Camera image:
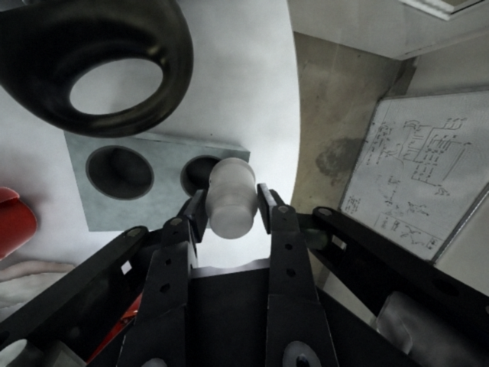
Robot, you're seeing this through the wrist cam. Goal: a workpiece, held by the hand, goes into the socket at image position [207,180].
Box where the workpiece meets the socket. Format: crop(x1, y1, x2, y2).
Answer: crop(150, 90, 300, 240)
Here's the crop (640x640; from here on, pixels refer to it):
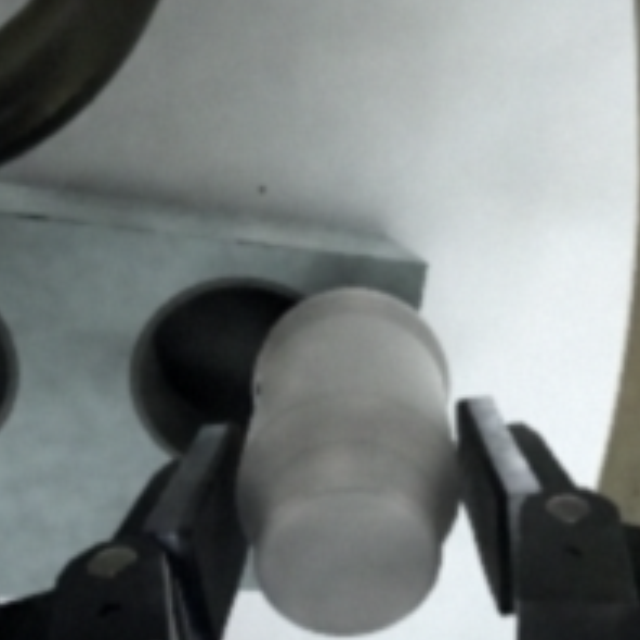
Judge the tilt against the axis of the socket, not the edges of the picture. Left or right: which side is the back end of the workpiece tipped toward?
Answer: Left
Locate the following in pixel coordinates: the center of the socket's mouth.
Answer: (243, 383)
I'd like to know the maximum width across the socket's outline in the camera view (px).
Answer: 201
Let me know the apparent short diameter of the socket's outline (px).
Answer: 185
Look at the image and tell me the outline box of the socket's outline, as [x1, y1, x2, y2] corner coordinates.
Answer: [138, 286, 340, 470]
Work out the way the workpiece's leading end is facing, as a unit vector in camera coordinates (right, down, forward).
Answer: [-0.08, -0.39, 0.92]
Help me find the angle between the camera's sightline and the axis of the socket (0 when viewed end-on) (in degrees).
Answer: 21
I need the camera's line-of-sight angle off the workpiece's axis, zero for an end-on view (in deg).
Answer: 21
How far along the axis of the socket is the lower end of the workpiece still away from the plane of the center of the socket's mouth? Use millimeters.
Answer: 5 mm
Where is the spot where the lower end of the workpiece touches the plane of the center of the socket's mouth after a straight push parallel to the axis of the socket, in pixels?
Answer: (349, 373)
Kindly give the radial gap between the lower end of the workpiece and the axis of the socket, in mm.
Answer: 26
